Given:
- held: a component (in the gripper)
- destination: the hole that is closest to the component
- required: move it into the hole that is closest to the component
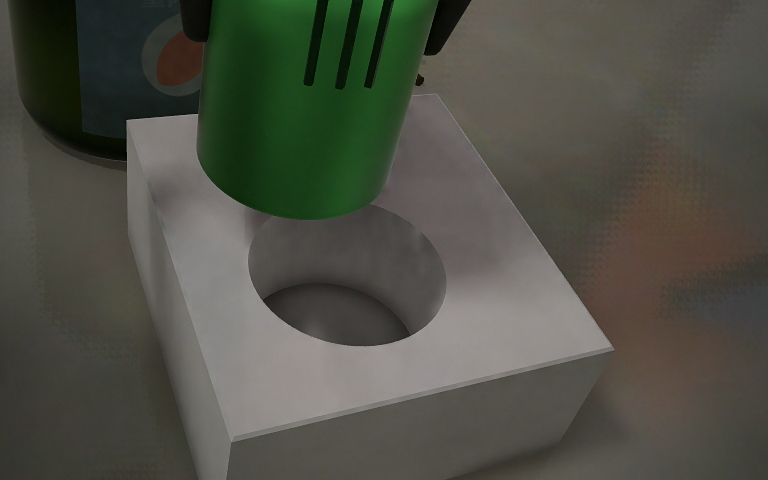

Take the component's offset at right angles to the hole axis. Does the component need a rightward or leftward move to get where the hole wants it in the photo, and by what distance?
Rightward, 15 mm
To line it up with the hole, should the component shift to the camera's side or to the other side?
the camera's side
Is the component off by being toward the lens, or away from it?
Away from the lens, 7 mm.
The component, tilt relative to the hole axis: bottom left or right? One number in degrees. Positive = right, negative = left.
-1
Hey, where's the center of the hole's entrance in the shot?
(349,266)
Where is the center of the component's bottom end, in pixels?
(294,153)
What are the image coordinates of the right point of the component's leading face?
(389,174)
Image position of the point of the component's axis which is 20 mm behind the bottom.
(310,65)
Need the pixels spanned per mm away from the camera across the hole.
3.6
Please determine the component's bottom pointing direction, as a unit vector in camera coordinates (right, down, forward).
[-0.20, 0.70, 0.69]
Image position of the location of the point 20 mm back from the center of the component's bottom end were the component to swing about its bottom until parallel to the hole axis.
(309,65)
